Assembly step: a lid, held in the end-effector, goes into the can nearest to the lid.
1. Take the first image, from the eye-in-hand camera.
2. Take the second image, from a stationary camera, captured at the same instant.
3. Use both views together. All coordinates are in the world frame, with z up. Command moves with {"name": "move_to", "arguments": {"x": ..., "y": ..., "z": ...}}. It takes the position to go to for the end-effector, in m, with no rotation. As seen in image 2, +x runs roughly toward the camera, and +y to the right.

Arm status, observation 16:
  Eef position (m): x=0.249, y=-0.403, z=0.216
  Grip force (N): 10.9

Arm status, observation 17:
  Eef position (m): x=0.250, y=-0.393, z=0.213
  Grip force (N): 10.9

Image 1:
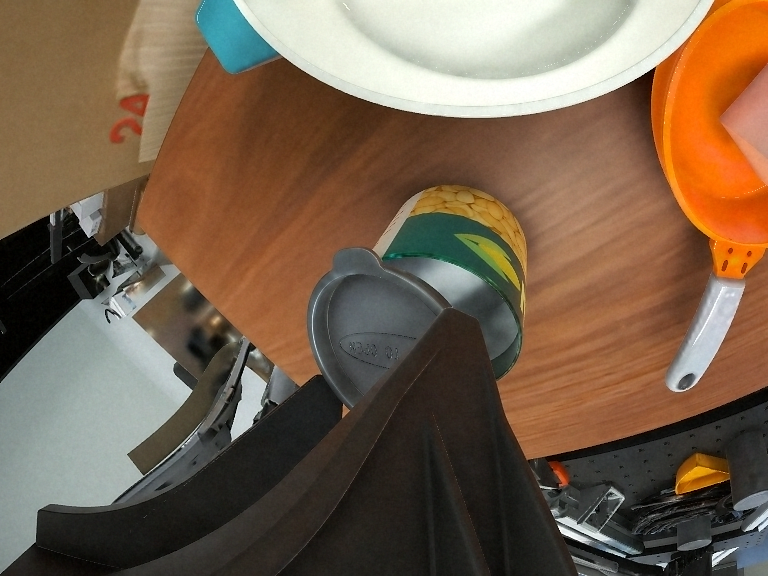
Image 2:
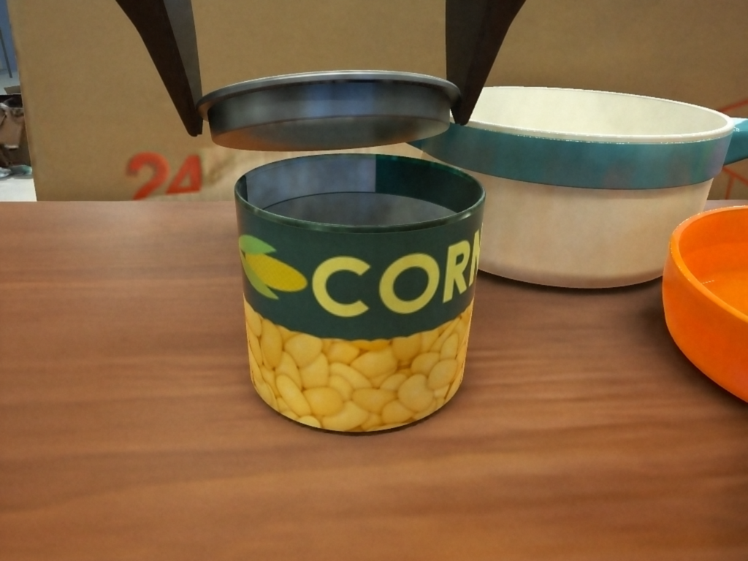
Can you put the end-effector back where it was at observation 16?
{"name": "move_to", "arguments": {"x": 0.249, "y": -0.403, "z": 0.216}}

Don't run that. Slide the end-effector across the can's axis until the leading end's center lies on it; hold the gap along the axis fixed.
{"name": "move_to", "arguments": {"x": 0.254, "y": -0.385, "z": 0.213}}
